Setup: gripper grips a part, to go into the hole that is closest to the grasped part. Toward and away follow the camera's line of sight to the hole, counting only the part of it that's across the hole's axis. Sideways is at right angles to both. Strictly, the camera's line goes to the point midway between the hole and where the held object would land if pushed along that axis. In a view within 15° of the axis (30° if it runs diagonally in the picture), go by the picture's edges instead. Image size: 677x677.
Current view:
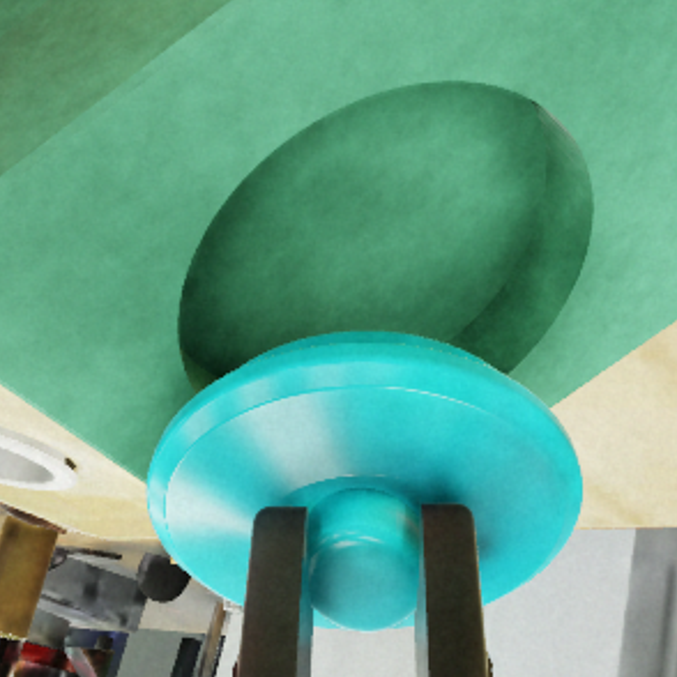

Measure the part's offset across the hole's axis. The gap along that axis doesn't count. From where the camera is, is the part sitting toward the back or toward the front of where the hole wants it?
back

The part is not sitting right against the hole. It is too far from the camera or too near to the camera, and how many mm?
Too far from the camera, by 13.9 mm.

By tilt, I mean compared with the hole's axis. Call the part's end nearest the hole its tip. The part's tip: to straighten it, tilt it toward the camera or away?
Toward, by 10°.

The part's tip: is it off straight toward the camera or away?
Away, by 10°.
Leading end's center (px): [367, 456]
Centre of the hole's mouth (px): [398, 292]
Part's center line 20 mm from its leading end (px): [365, 576]
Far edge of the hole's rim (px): [462, 411]
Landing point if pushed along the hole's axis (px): [340, 408]
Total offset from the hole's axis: 20.6 mm
